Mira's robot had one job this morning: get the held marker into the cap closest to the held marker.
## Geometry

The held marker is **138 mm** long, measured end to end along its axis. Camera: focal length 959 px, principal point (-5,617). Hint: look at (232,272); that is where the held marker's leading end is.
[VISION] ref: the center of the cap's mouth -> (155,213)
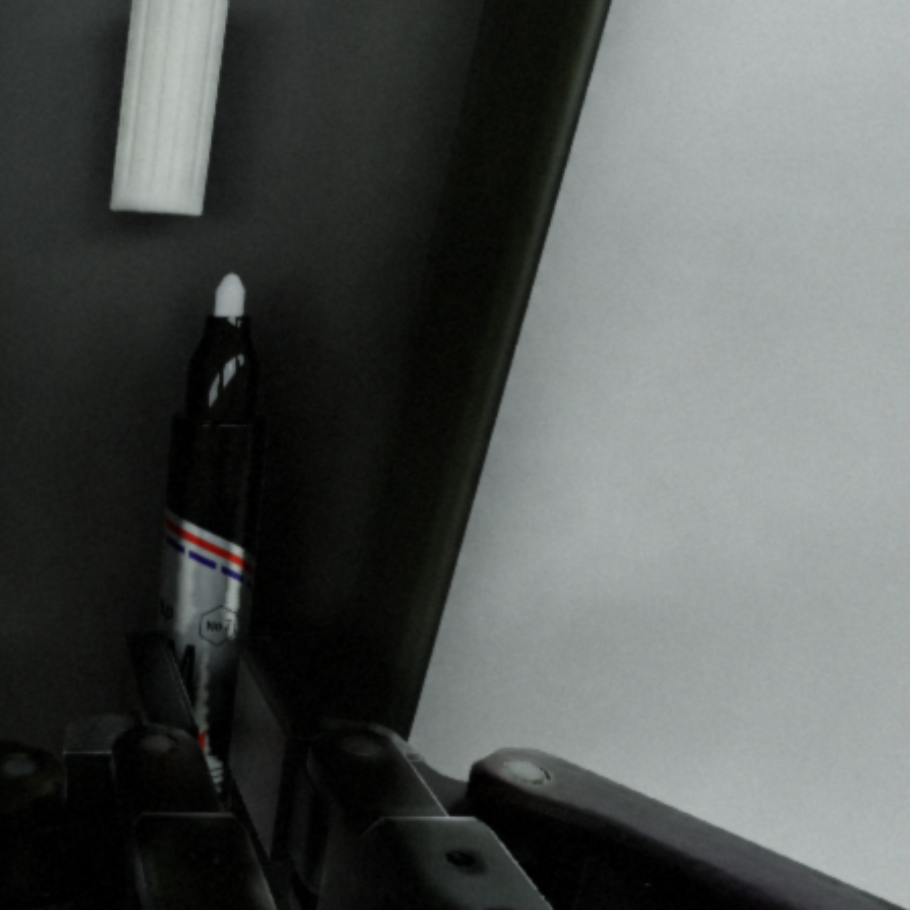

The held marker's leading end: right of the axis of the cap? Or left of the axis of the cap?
Right

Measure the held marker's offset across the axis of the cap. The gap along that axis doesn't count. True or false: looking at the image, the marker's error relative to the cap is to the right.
True

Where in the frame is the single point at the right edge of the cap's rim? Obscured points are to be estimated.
(194,215)

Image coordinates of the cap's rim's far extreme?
(156,213)

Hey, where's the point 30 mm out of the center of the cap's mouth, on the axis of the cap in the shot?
(132,413)

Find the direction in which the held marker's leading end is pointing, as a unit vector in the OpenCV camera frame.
[0.00, -0.93, -0.36]

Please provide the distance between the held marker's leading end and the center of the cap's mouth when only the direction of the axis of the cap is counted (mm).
7.4 mm

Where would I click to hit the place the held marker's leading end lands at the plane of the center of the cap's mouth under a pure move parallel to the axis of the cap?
(240,218)
